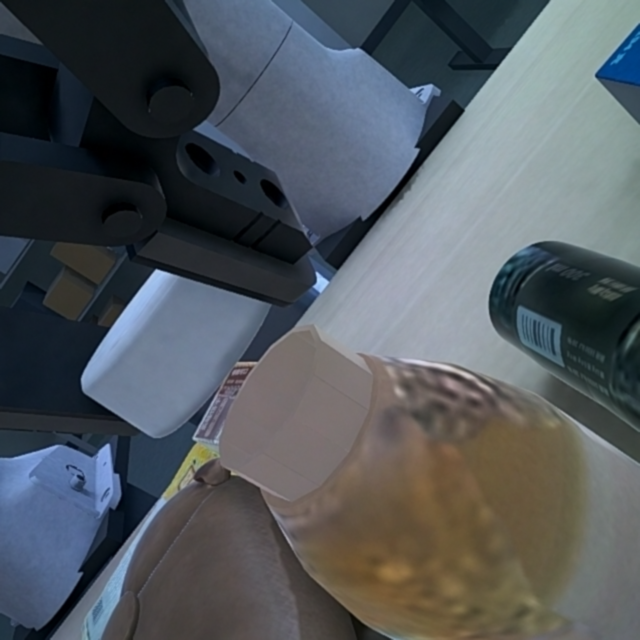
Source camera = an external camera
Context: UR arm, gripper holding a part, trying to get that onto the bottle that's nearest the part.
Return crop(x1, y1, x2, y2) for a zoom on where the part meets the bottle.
crop(120, 210, 420, 510)
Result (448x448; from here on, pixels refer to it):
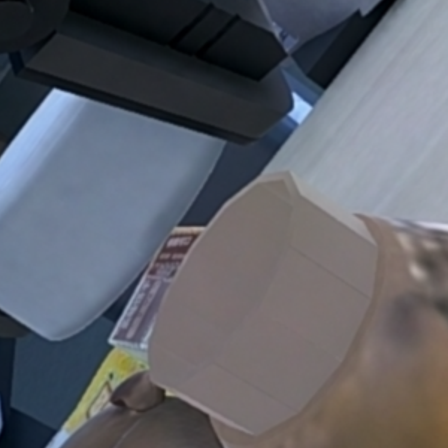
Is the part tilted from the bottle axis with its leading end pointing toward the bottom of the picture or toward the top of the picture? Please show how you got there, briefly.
Leading end at (142, 213)
10 mm back along its center line: (79, 167)
If it were straight, that would be at (77, 171)
The difference has a component of 5.0 px toward the top of the picture
At about 8.07 px/mm, that's 5.0 / 8.07 = 0.6 mm
Its back end leans asin(0.6 / 10) = 3° that way, so its leading end points toward the bottom of the picture
Answer: down
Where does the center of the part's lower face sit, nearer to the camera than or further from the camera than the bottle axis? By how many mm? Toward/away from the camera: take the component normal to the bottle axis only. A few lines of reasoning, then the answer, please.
Leading end at (142, 213), bottle at (218, 274)
Gap along the axis ≈ 13.8 mm
Pushed straight on, it lands at (227, 266)
Its miss has a component of 3.1 px nearer to the camera
Scale that way ≈ 2.78 px/mm
Offset = 3.1 / 2.78 = 1.1 mm
Answer: nearer, 1.1 mm
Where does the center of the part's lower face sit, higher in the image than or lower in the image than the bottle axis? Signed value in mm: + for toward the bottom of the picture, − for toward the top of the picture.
-1.4
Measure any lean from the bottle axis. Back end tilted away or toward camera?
away
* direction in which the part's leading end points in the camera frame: [0.75, 0.59, 0.29]
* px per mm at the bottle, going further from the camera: 2.8
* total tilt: 6°
